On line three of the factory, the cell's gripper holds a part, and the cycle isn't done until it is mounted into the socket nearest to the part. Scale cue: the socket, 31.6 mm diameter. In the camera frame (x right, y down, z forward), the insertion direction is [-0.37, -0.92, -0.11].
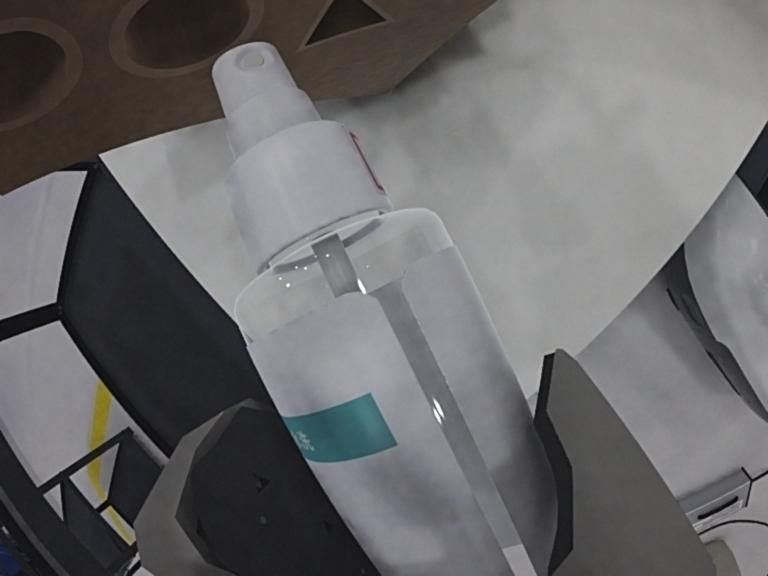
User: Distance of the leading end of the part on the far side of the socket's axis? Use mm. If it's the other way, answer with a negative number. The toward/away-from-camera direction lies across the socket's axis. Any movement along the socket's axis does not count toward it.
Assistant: -4

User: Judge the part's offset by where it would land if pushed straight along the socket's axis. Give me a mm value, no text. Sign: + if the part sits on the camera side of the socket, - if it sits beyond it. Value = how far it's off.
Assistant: 4

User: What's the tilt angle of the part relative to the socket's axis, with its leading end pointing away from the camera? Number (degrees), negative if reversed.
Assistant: +8.3

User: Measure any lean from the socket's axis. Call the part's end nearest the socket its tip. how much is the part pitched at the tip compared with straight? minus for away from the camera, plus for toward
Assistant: -8.3°

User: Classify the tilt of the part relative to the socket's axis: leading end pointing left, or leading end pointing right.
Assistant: left

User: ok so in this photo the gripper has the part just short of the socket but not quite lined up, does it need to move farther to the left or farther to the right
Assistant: farther to the left
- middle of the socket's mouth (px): (187, 29)
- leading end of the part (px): (244, 62)
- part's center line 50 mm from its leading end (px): (339, 271)
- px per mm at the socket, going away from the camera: 2.5
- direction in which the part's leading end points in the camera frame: [-0.44, -0.90, 0.02]
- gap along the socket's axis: 19 mm
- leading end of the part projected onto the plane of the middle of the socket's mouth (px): (225, 5)
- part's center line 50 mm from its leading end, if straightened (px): (324, 280)
